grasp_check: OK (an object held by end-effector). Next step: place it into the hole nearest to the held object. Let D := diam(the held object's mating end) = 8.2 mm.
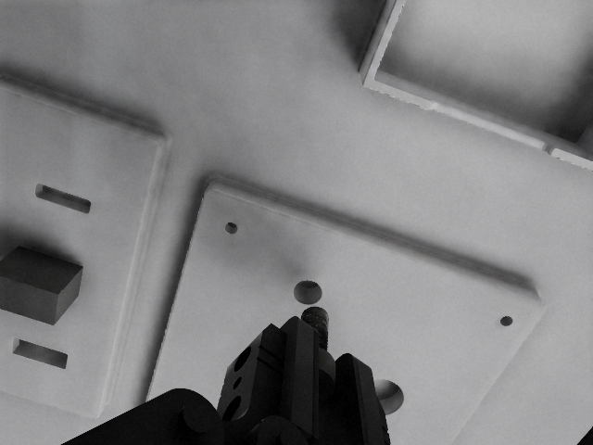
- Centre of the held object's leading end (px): x=314, y=317
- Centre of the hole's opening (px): x=307, y=292
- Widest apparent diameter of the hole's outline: 28 px
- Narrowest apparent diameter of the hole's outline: 23 px
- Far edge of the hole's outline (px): x=306, y=304
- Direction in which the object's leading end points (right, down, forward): [0.08, -0.44, 0.90]
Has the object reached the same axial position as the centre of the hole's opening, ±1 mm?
No
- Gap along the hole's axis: 10.2 mm
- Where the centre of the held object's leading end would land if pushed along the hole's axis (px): x=316, y=297
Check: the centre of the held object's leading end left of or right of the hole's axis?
Right
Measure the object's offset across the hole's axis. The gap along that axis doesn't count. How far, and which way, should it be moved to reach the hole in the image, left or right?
2.9 mm left
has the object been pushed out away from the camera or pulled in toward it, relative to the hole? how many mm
pushed out away from the camera, 1.5 mm
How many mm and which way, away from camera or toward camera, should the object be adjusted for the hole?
1.5 mm toward the camera.
